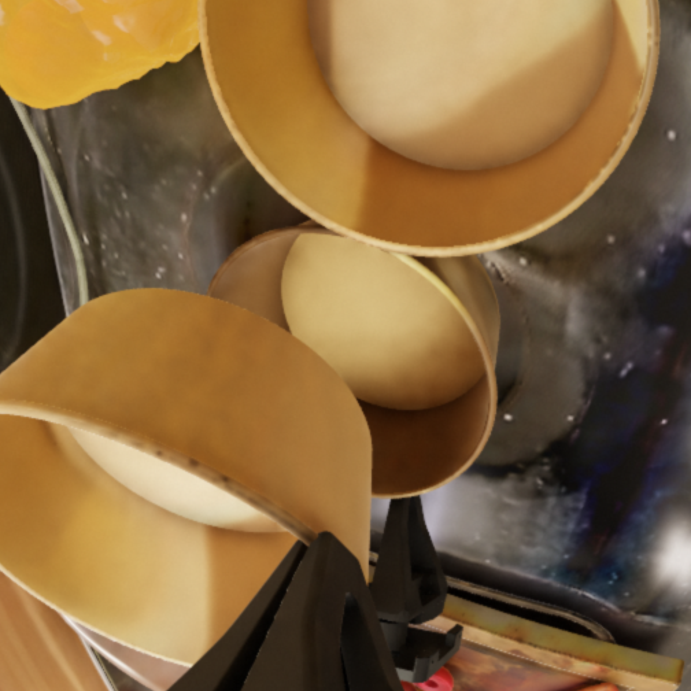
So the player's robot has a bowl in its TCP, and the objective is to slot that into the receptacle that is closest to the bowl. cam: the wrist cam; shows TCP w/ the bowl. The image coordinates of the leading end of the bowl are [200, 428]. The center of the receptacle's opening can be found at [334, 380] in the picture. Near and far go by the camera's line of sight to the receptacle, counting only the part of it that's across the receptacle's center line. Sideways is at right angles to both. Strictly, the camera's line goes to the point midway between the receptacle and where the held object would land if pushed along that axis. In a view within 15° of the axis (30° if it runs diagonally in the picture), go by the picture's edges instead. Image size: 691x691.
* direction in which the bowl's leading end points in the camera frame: [0.26, -0.51, 0.82]
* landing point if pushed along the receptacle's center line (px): [294, 332]
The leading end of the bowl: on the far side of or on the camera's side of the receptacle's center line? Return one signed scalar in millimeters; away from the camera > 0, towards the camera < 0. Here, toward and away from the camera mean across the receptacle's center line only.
-6.0
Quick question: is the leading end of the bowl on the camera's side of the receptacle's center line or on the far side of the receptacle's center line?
camera's side
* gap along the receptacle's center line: 69.9 mm
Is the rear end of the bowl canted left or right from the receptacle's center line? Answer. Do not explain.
right
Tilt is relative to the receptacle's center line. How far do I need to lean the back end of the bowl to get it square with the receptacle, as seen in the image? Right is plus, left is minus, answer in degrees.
-15°
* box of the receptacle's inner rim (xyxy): [205, 234, 487, 494]
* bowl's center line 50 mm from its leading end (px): [145, 545]
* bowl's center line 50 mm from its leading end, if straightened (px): [107, 521]
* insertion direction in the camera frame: [0.49, -0.38, 0.78]
